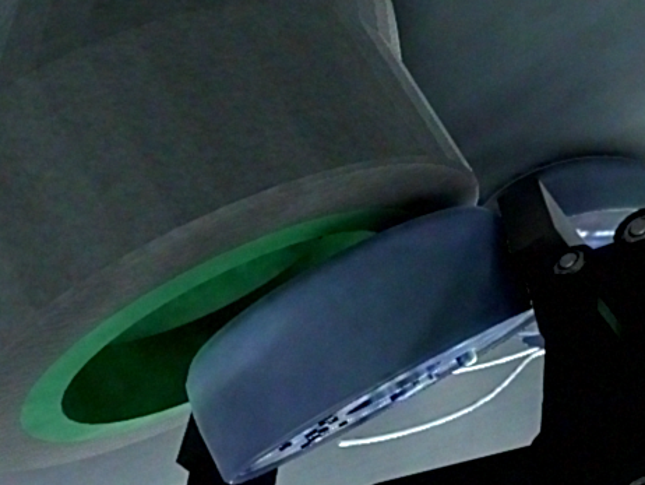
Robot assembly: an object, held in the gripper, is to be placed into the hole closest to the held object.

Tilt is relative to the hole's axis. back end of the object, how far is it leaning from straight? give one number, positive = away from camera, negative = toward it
+3°
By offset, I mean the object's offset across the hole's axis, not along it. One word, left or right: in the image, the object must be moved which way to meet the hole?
left
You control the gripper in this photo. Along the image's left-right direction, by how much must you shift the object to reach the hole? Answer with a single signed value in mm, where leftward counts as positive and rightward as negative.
+19.7 mm
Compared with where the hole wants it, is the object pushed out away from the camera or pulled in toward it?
Pulled in
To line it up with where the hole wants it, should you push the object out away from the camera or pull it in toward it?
Push out
